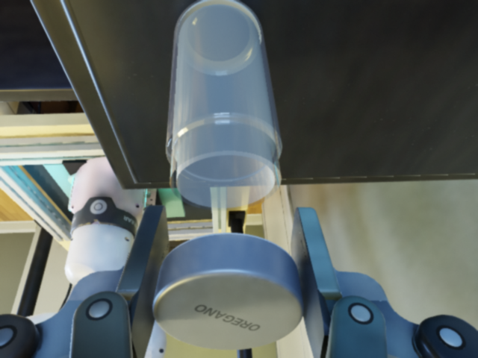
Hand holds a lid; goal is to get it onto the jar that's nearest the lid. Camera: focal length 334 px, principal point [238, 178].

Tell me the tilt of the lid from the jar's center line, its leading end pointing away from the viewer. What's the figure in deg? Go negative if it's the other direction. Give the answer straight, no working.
+18

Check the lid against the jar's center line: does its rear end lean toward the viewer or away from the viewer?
toward

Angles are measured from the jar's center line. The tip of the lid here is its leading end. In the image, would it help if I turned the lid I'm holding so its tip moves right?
No

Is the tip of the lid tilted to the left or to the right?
The tip is tilted to the right.

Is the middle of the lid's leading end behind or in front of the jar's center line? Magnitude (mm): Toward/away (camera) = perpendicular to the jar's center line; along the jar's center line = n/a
behind, 7.8 mm

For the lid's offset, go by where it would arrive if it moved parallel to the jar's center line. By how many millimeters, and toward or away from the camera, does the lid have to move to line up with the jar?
7.8 mm toward the camera.

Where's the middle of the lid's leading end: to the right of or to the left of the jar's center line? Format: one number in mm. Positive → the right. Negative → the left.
-0.2

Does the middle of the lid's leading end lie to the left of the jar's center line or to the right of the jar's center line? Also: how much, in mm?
left, 0.2 mm

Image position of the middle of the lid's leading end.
[229, 277]

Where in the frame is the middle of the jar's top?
[224, 157]

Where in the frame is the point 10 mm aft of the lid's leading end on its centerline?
[228, 306]

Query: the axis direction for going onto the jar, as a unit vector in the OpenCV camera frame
[-0.06, -0.84, 0.54]

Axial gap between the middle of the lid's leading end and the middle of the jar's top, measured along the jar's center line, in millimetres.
43.1 mm

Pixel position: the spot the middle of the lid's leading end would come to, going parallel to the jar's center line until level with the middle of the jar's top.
[224, 169]

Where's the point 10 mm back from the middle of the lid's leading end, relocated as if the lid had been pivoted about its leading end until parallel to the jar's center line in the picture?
[230, 309]
